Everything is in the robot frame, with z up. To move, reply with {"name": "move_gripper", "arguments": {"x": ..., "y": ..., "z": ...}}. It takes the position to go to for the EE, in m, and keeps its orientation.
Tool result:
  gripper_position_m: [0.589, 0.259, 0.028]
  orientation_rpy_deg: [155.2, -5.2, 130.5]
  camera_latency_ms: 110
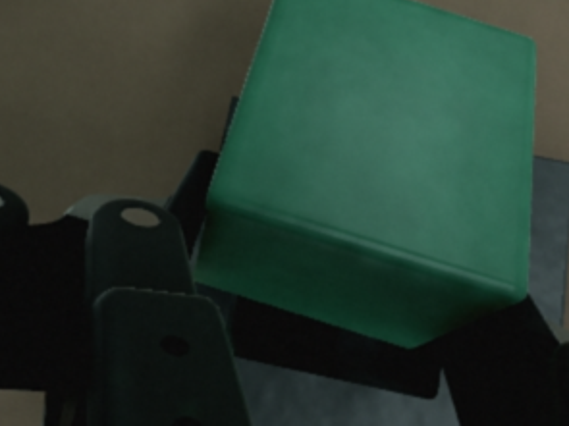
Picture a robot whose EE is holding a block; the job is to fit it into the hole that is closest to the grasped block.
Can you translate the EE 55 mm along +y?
{"name": "move_gripper", "arguments": {"x": 0.589, "y": 0.314, "z": 0.028}}
